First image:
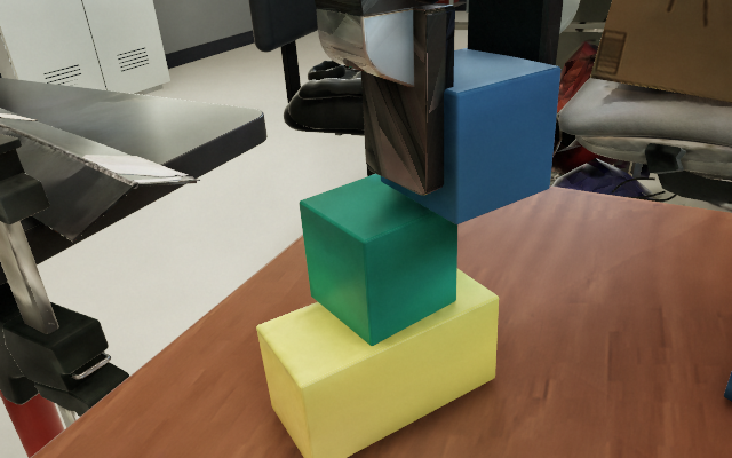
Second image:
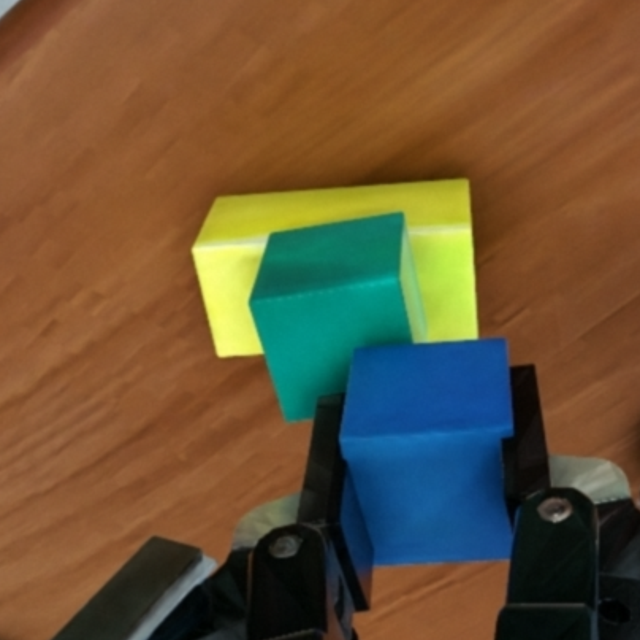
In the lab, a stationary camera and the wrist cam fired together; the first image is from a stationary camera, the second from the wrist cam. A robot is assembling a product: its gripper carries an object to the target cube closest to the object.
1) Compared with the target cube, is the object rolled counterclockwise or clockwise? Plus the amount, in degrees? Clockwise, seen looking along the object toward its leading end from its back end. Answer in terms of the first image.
Clockwise, 4.6°
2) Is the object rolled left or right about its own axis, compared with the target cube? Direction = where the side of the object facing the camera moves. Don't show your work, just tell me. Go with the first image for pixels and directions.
Left
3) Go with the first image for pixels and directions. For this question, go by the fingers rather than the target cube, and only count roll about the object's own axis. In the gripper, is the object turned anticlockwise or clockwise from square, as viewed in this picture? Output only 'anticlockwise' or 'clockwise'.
clockwise
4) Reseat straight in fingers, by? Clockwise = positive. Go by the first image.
-5.7°
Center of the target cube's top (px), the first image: (376, 200)
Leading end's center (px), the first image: (462, 185)
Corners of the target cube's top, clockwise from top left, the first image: (296, 200), (386, 168), (460, 201), (363, 242)
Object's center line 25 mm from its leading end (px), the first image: (463, 84)
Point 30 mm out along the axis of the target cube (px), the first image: (370, 80)
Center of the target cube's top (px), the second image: (339, 355)
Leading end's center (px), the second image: (436, 405)
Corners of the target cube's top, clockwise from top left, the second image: (245, 301), (400, 277), (427, 405), (285, 425)
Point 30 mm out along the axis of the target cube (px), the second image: (325, 450)
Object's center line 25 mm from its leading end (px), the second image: (434, 488)
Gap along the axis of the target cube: 3.0 mm
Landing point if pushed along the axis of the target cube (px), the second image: (436, 397)
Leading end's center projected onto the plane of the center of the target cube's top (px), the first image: (462, 196)
